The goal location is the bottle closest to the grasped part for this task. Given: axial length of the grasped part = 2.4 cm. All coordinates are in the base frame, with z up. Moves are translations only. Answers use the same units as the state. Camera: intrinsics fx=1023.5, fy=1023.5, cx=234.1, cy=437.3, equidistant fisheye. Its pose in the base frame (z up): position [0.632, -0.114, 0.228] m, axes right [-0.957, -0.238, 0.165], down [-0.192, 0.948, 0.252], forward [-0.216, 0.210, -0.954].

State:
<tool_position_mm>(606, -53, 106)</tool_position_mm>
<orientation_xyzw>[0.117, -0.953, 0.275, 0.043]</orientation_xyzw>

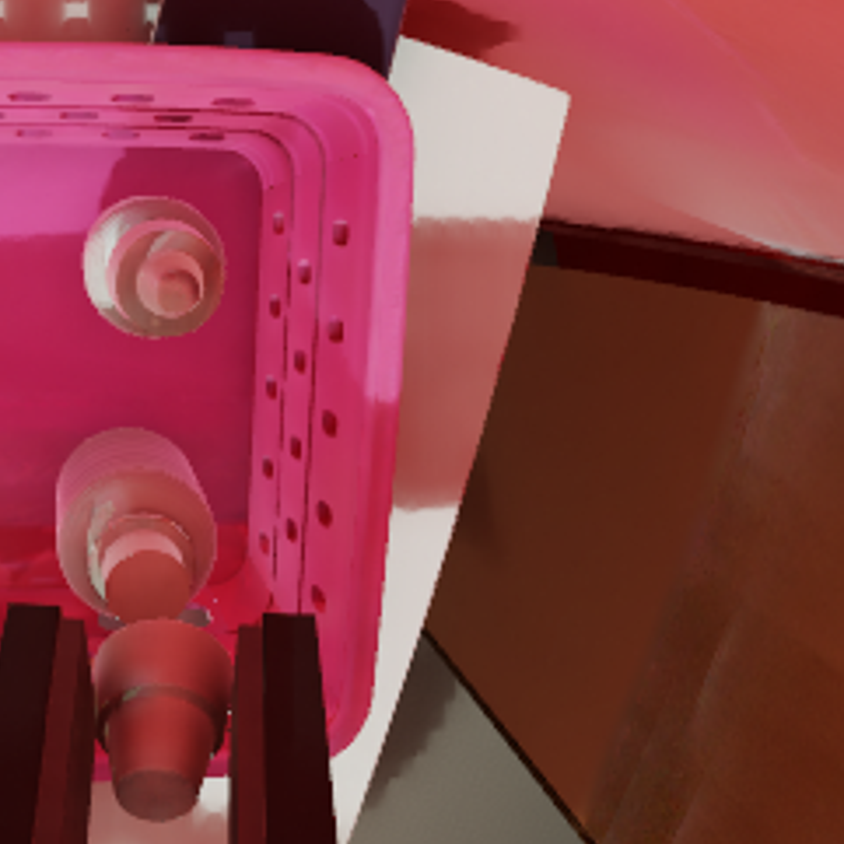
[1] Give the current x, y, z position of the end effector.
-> (606, -53, 106)
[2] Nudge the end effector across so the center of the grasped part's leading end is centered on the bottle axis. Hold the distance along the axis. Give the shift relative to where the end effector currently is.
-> (0, 0, 0)
